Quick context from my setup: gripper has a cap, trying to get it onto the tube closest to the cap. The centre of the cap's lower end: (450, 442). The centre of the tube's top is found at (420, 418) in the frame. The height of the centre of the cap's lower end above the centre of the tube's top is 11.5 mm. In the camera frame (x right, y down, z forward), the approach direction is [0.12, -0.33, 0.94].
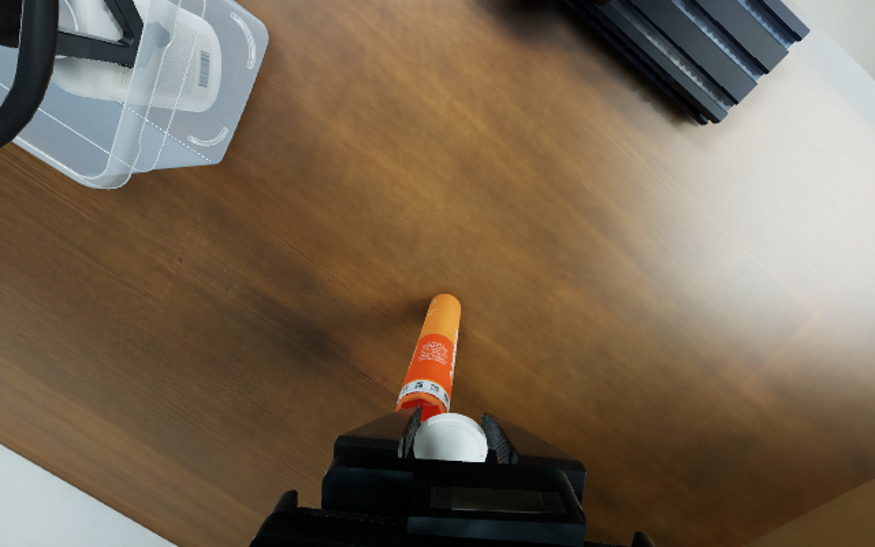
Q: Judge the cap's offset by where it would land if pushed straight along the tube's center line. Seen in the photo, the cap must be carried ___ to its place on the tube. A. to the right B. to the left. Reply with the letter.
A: B

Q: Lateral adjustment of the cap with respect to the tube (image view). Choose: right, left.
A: Left

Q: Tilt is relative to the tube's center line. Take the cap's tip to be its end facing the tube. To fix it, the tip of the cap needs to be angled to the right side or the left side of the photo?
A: It needs to be angled to the right side.

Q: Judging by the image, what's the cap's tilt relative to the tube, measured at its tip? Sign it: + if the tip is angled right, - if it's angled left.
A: -4°

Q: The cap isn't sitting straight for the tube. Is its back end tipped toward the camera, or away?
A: Toward

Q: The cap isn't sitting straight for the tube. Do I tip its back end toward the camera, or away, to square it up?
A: Away
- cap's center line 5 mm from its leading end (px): (450, 450)
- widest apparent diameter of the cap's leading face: 72 px
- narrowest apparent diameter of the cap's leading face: 58 px
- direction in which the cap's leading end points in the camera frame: [0.04, -0.29, 0.96]
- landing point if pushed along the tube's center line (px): (452, 424)
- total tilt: 5°
